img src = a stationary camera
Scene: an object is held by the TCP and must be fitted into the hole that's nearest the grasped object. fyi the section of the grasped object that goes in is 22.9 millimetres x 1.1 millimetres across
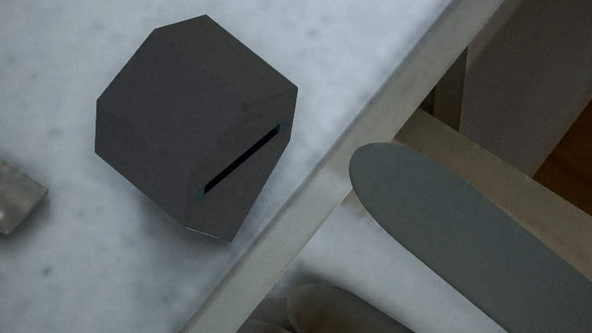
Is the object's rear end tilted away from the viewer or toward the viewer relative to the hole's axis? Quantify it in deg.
0.4 degrees away
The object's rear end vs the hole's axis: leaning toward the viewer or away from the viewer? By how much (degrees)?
0.4 degrees away
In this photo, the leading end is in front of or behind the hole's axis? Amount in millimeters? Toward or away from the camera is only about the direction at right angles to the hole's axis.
5.5 mm behind
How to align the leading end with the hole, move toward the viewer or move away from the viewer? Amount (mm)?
5.5 mm toward
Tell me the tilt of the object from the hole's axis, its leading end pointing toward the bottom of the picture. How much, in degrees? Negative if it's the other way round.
-0.6
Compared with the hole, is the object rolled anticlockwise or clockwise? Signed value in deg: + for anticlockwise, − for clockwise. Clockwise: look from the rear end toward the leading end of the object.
1.7
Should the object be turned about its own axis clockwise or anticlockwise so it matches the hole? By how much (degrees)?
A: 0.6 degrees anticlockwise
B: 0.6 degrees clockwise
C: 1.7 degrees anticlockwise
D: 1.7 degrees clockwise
D
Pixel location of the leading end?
[356, 150]
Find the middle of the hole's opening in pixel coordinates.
[242, 158]
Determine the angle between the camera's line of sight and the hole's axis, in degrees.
69.8
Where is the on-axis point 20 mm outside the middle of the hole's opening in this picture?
[306, 210]
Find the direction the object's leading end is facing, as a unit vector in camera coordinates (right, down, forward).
[-0.73, -0.60, 0.32]
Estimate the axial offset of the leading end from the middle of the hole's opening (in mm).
18.5
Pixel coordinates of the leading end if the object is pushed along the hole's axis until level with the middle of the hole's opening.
[297, 103]
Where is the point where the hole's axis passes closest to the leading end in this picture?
[301, 206]
